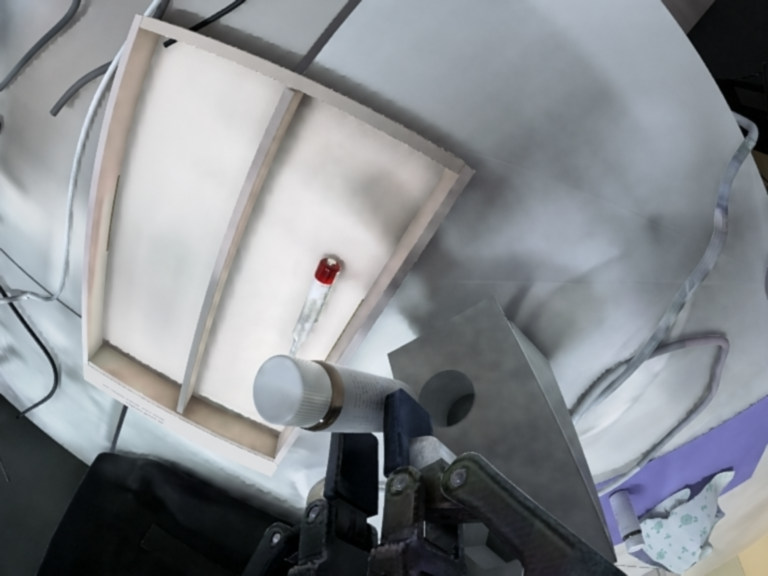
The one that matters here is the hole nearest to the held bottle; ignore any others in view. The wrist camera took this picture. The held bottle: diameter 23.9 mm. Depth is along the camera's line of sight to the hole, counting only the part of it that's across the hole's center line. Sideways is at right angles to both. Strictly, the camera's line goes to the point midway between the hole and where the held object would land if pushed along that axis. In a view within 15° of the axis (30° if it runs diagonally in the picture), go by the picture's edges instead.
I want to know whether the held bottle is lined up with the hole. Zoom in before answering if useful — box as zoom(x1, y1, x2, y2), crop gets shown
zoom(260, 220, 520, 480)
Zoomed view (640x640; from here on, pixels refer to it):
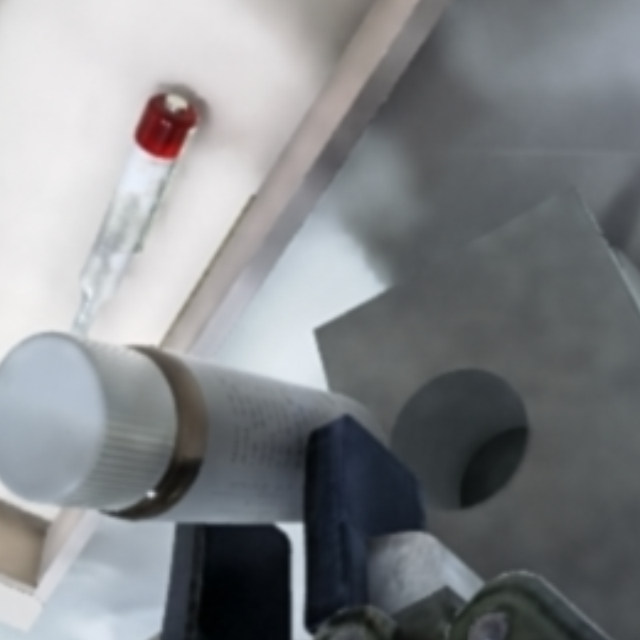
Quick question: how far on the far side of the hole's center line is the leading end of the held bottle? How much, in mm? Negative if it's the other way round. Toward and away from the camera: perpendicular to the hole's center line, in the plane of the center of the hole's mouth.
9.5
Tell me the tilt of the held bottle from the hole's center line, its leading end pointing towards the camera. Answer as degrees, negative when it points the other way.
-11.3
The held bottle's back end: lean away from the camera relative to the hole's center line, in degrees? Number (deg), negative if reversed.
-11.3
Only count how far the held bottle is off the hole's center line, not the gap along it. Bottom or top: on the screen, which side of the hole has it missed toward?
bottom
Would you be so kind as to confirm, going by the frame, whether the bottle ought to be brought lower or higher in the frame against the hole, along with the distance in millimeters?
Higher, 16.5 mm
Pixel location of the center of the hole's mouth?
(457, 438)
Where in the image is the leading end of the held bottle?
(332, 458)
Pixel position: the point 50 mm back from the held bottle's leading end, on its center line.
(170, 438)
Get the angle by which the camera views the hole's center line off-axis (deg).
29.9°
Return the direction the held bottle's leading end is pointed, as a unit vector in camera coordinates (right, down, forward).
[0.48, 0.31, 0.82]
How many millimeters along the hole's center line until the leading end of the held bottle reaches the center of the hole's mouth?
17.0 mm
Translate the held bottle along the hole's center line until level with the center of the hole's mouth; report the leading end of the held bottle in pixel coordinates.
(374, 483)
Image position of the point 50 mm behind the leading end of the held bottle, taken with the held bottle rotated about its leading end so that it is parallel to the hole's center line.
(163, 352)
